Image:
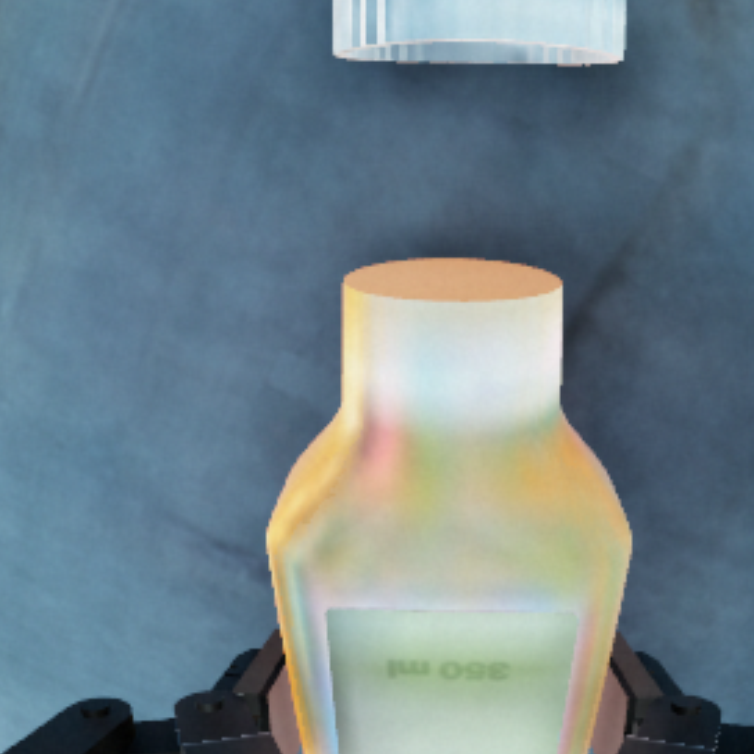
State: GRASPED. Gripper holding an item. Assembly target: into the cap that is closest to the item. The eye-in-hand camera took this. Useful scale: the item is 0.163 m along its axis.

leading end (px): [452, 276]
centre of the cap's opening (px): [479, 53]
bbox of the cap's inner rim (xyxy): [348, 40, 612, 63]
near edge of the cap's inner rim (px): [482, 40]
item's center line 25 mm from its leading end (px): [450, 426]
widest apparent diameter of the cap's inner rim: 264 px
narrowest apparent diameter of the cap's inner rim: 22 px
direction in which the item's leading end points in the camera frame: [0.00, -0.86, -0.51]
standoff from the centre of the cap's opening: 3.40 cm
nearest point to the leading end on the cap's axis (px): [476, 276]
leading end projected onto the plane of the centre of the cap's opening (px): [453, 52]
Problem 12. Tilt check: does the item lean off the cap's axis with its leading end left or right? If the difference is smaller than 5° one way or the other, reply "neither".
neither
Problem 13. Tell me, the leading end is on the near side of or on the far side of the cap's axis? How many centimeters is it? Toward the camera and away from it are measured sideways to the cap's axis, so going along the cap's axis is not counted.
Hard to tell from this view: probably between 0.60 cm to the near side and 1.40 cm to the far side. I'd look again from closer, or from another side.
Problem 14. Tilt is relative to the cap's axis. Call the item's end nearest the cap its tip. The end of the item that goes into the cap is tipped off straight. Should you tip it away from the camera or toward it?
toward
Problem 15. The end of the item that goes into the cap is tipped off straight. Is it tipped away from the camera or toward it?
away
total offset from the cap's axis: 0.36 cm
